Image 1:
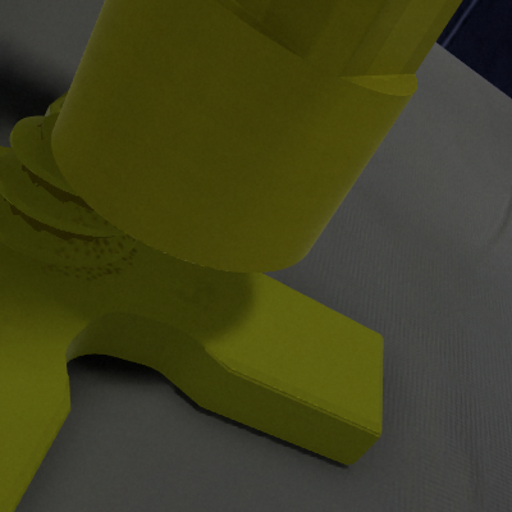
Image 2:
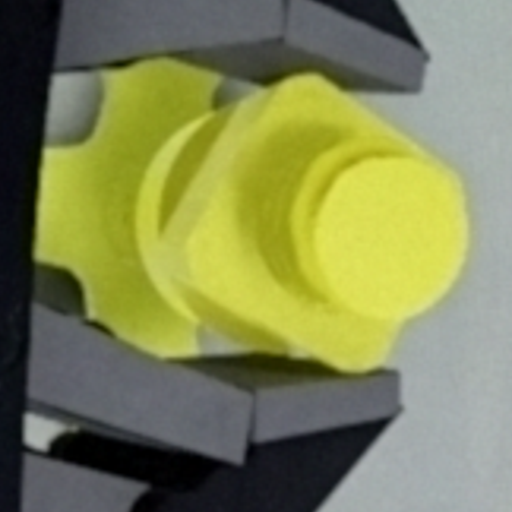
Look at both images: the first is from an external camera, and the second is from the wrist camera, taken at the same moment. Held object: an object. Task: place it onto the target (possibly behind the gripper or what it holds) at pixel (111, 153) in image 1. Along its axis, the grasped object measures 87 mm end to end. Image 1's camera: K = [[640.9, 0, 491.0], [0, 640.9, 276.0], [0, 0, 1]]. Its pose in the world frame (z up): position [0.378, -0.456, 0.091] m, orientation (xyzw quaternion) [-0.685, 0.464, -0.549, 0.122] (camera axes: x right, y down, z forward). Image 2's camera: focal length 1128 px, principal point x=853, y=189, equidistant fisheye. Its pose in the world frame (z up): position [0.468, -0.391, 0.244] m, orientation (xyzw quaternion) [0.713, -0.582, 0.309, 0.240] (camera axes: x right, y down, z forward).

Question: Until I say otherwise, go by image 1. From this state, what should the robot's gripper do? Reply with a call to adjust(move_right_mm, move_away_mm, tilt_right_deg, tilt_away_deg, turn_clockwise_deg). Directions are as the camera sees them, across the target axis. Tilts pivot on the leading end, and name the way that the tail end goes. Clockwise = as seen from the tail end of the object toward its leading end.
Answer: adjust(-12.6, 0.2, 4, 0, 0)
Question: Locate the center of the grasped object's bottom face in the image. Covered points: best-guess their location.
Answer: x=197, y=185
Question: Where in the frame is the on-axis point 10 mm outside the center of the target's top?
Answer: x=139, y=104
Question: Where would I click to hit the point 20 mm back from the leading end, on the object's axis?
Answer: x=250, y=85
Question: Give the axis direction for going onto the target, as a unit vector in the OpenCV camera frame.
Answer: [-0.64, 0.68, 0.37]
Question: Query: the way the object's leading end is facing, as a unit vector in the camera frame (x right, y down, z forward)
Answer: [-0.59, 0.70, 0.40]
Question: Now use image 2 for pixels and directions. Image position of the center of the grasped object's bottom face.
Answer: x=241, y=221
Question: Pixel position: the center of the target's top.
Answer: x=175, y=217
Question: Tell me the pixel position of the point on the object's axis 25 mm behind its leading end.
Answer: x=269, y=222
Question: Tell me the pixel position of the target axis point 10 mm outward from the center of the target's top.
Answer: x=186, y=217
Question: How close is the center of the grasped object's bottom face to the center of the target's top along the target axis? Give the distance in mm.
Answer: 2.4 mm
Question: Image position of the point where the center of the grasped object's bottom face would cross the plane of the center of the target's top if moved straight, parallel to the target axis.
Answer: x=238, y=221
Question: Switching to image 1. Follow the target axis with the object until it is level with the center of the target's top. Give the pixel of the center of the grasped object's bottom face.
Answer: x=190, y=196
